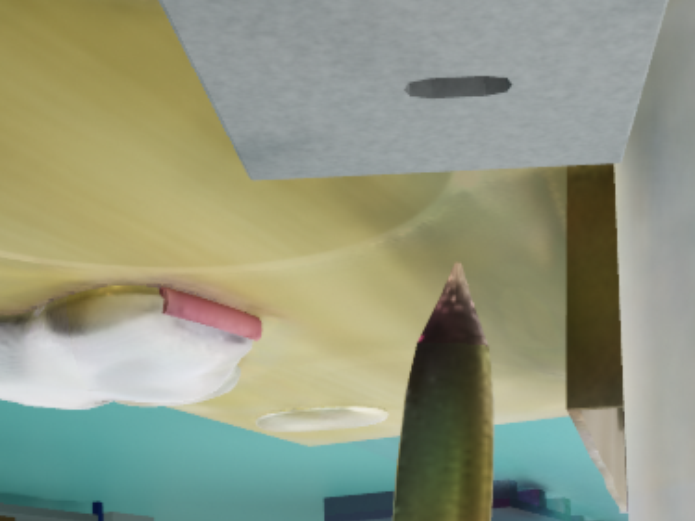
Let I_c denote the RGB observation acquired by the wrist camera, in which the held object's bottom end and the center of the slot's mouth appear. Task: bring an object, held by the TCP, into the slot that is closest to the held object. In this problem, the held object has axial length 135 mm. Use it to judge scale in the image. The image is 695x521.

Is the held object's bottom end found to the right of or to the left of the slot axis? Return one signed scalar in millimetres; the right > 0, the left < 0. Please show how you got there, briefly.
Leading end at [458, 262], slot at [458, 87]
Gap along the axis ≈ 29.7 mm
Pushed straight in, it lands at [449, 87]
Its miss has a component of 9.0 px to the left
Scale that way ≈ 5.99 px/mm
Offset = 9.0 / 5.99 = 1.5 mm
So: -1.5
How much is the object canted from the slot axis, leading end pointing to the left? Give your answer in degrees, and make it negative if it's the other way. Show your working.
Leading end at [458, 262]
30 mm back along its center line: [446, 430]
If it were straight, that would be at [467, 442]
The difference has a component of 19.6 px to the left
At about 6.18 px/mm, that's 19.6 / 6.18 = 3.2 mm
Its tail end leans asin(3.2 / 30) = 6° that way, so its leading end points to the right
So: -6
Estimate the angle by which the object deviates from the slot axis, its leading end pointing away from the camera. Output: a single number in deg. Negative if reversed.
12
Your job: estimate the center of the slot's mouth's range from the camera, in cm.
21.1 cm
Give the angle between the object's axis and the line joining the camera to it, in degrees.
60
